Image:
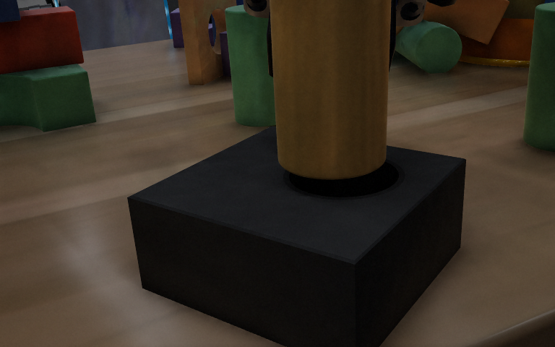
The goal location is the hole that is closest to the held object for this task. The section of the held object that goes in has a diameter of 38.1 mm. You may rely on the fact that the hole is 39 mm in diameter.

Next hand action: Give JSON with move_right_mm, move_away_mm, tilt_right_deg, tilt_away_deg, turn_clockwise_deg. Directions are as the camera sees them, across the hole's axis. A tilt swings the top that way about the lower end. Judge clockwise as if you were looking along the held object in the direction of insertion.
{"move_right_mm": 4.0, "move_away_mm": 1.5, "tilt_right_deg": 0, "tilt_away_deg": 1, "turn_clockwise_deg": 0}

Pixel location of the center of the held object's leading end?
(331, 158)

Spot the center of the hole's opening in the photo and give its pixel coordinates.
(343, 174)

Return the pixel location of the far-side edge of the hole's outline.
(342, 154)

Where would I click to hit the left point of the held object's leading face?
(278, 159)

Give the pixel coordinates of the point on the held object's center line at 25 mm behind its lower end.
(330, 90)

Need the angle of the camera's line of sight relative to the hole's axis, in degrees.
67

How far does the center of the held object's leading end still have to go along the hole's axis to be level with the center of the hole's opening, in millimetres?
6.6 mm

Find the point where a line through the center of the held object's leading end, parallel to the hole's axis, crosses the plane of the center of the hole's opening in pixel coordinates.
(332, 176)

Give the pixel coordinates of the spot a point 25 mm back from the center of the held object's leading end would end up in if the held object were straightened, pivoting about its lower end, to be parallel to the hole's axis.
(329, 90)

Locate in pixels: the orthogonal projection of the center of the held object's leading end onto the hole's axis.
(343, 157)
